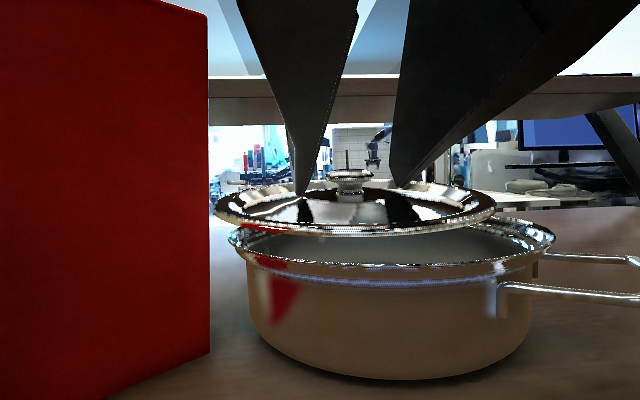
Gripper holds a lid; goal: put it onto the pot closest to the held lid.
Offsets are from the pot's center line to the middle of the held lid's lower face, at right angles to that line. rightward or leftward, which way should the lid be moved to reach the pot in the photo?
rightward
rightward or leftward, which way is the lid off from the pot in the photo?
leftward
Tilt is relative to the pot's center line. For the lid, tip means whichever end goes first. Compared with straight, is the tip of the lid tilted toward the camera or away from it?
The tip is tilted 6° away from the camera.
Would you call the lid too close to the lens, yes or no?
No
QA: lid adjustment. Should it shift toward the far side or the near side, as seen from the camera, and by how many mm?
Near side, 11.6 mm
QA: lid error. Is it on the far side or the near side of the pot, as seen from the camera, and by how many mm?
Far side, 11.6 mm
